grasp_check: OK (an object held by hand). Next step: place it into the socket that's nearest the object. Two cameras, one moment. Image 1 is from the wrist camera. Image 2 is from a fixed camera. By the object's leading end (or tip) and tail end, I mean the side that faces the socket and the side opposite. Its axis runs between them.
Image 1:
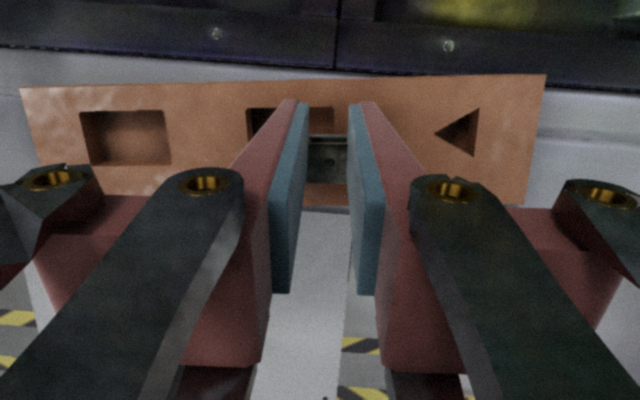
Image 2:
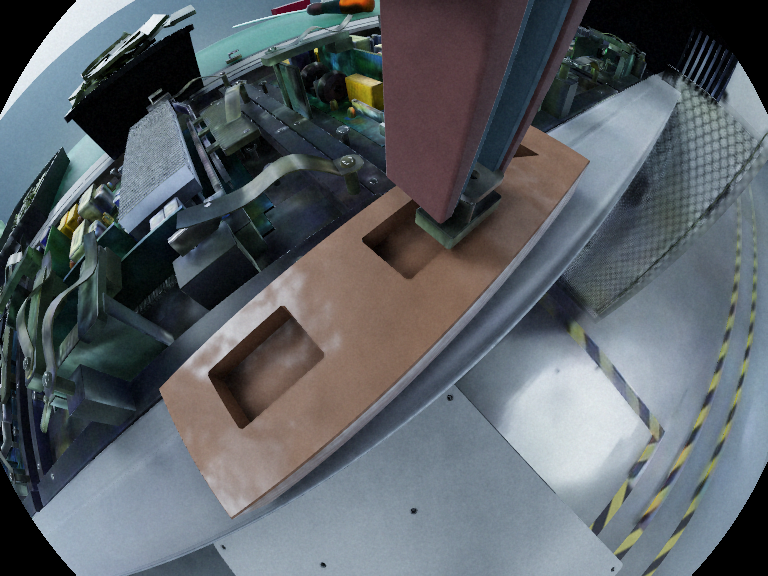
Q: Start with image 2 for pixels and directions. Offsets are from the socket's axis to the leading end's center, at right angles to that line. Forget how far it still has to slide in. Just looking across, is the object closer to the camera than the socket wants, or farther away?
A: farther away
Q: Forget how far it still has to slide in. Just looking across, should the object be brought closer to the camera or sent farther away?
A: closer
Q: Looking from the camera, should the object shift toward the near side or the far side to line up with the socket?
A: Near side
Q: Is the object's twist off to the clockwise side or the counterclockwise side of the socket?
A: clockwise
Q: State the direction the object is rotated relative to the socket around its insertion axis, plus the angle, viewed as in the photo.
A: clockwise, 2°
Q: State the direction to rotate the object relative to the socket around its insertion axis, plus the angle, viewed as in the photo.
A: counterclockwise, 2°
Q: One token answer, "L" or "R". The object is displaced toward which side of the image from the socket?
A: R
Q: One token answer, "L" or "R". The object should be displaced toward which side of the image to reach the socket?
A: L
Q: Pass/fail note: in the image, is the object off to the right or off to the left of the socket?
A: Off to the right
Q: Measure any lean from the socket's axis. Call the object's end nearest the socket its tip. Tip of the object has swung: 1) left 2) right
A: 1
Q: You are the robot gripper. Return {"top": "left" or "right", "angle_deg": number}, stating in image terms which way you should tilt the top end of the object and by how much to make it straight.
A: {"top": "left", "angle_deg": 3}
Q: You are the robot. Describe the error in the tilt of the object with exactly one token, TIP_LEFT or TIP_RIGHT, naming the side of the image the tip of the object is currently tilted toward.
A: TIP_LEFT
